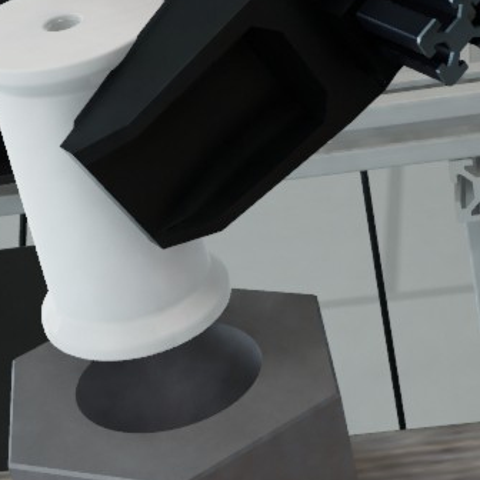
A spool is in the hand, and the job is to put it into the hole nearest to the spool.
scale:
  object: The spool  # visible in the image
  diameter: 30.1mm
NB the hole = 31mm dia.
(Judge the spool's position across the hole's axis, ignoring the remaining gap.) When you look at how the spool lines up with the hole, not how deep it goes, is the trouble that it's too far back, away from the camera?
No
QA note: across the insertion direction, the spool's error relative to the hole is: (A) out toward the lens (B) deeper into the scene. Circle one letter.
A
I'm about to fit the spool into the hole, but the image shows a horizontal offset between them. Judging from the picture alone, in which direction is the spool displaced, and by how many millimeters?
Left, 2 mm.
